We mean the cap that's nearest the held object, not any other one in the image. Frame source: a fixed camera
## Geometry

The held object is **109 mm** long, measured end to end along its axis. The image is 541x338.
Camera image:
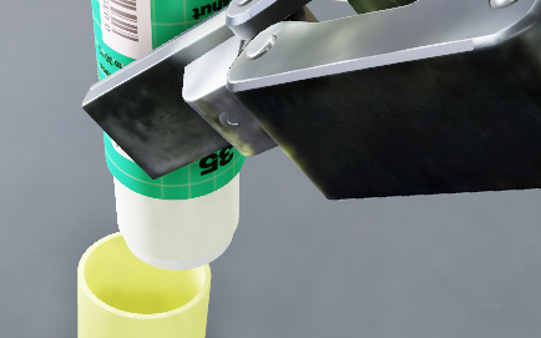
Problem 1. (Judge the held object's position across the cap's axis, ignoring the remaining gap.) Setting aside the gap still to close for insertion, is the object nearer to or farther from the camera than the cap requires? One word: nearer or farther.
farther
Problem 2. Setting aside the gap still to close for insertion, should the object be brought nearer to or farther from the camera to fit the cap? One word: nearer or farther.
nearer
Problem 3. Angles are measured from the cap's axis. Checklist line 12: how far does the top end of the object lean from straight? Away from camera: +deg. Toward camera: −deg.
-6°
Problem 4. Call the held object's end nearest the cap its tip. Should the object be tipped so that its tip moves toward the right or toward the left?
Its tip should move toward the left.
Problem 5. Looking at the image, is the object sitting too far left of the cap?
No
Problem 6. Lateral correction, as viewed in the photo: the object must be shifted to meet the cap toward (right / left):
Left
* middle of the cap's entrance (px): (144, 272)
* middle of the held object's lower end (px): (178, 231)
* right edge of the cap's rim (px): (205, 275)
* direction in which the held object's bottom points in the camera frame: [0.04, 0.68, 0.73]
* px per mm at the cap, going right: 4.4
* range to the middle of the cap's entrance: 28.9 cm
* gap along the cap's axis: 9 mm
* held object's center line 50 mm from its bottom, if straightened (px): (191, 41)
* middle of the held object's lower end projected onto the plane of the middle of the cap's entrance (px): (176, 261)
